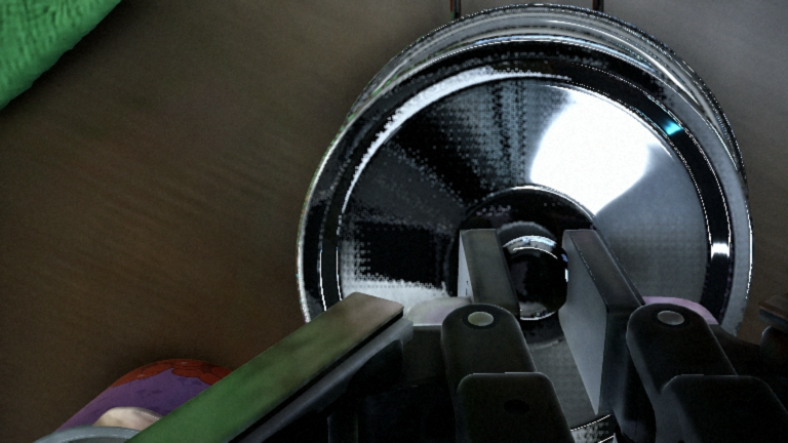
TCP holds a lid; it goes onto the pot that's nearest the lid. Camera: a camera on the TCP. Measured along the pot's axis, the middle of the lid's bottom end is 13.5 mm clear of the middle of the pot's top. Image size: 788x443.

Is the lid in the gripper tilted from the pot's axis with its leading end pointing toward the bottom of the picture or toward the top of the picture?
up

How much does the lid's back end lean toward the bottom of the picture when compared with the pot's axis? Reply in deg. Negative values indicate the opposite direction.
4

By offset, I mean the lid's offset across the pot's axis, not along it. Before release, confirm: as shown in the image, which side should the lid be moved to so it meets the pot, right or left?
Right

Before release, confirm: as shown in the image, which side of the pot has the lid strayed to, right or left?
Left

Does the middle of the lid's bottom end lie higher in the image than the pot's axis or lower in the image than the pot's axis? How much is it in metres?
0.0079 m lower

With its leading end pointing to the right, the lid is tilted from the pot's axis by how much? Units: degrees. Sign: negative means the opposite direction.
-2

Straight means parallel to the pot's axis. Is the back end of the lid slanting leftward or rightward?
It slants rightward.

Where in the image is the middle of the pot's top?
(532, 221)

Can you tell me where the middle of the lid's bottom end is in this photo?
(522, 264)

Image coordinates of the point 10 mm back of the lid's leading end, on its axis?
(530, 277)

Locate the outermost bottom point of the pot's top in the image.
(527, 427)

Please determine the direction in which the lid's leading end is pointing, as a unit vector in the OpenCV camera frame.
[0.00, -0.20, 0.98]

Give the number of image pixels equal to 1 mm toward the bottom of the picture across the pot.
4.2

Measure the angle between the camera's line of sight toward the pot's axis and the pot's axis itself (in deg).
10

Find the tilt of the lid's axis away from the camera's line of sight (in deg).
17

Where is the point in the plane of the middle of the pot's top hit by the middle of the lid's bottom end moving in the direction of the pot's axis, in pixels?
(516, 254)

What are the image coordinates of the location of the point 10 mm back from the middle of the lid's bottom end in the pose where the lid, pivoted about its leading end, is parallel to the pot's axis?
(528, 273)
